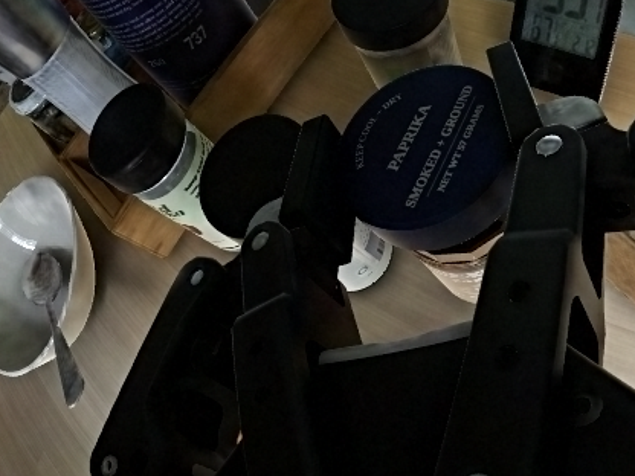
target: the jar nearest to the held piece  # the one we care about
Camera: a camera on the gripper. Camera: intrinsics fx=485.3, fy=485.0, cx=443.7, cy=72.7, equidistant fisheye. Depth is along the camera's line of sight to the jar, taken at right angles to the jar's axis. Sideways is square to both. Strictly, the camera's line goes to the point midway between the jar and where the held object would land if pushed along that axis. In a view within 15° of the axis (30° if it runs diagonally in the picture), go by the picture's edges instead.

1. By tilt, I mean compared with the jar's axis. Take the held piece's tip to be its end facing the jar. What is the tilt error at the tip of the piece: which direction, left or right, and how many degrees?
Right, 7.2°

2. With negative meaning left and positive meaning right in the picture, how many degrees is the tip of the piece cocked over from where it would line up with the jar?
7.2°

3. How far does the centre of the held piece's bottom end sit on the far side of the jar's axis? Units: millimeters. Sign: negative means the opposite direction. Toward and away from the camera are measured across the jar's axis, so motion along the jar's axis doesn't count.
-2.1

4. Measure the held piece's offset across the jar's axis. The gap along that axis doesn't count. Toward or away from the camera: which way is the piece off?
Toward the camera

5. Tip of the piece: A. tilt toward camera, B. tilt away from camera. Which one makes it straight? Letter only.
B
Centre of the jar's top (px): (450, 188)
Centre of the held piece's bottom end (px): (437, 164)
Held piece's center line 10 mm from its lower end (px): (422, 145)
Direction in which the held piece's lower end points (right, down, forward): [0.37, 0.64, 0.68]
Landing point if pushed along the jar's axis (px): (451, 194)
